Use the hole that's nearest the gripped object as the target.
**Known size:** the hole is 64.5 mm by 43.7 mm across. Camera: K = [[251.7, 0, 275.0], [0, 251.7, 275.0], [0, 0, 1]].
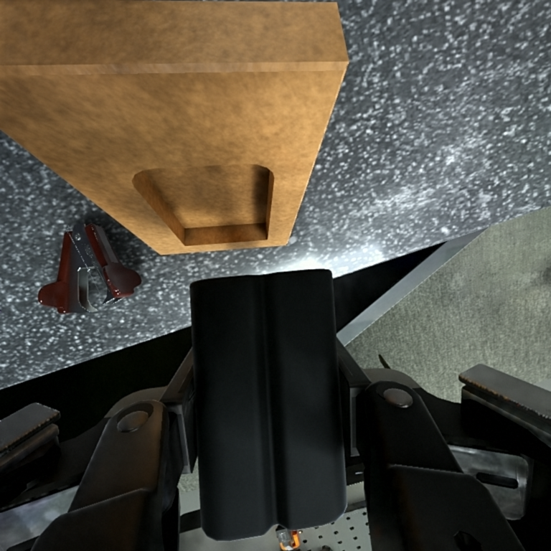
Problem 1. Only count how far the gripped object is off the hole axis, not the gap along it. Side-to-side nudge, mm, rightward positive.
-15.1 mm
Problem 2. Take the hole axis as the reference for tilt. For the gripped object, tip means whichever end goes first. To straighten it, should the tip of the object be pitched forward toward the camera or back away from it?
The tip should be pitched back away from the camera.
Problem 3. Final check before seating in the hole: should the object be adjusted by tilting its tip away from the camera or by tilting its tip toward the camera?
It should be adjusted by tilting its tip 6.2° away from the camera.
